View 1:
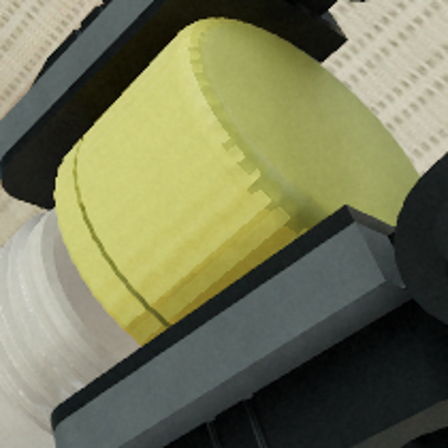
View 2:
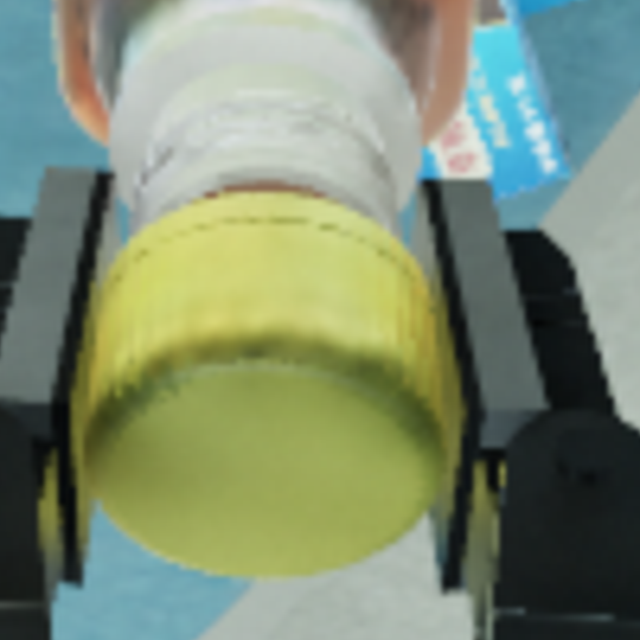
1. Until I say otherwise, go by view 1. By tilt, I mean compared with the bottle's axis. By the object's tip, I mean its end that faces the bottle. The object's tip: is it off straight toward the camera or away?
Away, by 2°.
